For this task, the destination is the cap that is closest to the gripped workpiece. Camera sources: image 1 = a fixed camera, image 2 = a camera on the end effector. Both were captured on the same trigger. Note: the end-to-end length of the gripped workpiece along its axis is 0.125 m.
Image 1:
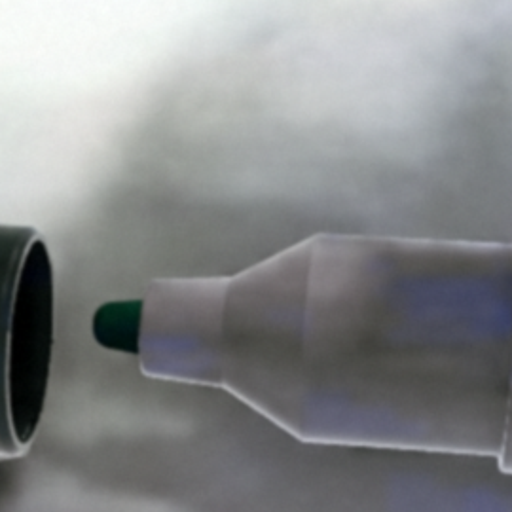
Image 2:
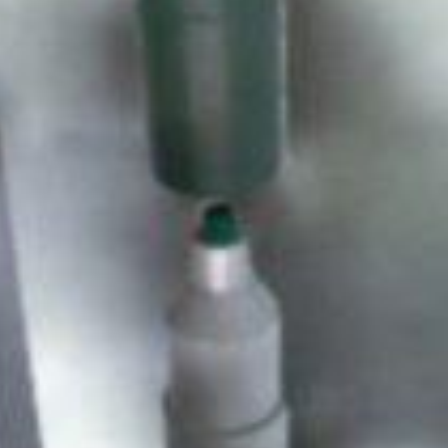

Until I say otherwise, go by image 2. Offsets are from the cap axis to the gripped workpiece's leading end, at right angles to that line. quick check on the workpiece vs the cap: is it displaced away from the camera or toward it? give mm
toward the camera, 2 mm
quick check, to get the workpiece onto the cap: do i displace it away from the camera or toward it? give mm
away from the camera, 2 mm
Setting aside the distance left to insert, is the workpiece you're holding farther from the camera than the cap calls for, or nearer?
Nearer
